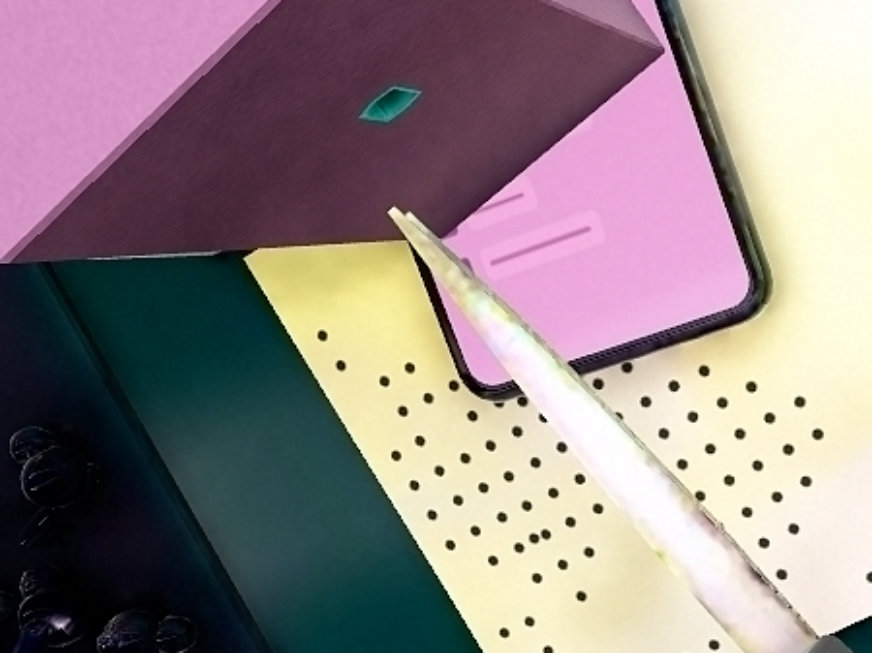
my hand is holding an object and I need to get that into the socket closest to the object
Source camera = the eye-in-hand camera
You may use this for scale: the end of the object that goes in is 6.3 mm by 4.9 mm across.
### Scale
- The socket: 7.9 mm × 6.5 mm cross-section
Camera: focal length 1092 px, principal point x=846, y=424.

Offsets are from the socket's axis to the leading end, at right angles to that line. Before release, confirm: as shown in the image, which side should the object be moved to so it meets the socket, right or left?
Right
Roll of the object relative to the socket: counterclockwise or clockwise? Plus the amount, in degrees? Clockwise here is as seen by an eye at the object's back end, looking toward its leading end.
Clockwise, 12°
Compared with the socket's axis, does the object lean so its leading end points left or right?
Left
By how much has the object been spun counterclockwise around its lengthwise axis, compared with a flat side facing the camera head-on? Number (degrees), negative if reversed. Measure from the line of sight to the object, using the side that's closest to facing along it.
+12
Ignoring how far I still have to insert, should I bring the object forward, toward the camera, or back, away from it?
I should bring it back.
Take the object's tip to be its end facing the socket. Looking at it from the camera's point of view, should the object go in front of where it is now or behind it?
behind
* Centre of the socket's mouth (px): x=390, y=104
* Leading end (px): x=399, y=211
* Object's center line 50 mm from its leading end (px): x=627, y=471
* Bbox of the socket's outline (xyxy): [363, 89, 417, 119]
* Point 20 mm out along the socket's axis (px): x=469, y=211
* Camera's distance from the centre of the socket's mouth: 18.8 cm
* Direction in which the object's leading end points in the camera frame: [-0.65, -0.76, -0.06]
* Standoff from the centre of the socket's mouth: 17 mm
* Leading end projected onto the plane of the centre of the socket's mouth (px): x=326, y=112
